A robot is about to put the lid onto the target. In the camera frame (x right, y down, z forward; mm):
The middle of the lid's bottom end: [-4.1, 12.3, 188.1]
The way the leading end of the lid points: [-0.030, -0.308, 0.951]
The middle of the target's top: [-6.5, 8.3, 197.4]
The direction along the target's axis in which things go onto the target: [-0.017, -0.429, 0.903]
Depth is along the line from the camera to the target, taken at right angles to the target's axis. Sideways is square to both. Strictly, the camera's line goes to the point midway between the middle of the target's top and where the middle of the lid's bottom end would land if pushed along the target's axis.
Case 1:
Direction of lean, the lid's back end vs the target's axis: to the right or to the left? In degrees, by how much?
1° right
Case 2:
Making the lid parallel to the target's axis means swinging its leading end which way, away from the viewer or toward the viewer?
Toward
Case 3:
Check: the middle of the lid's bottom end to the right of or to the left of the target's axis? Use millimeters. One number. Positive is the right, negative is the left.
2.2
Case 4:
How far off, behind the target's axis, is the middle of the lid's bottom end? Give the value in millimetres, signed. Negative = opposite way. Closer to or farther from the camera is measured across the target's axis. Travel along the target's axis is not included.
-0.4
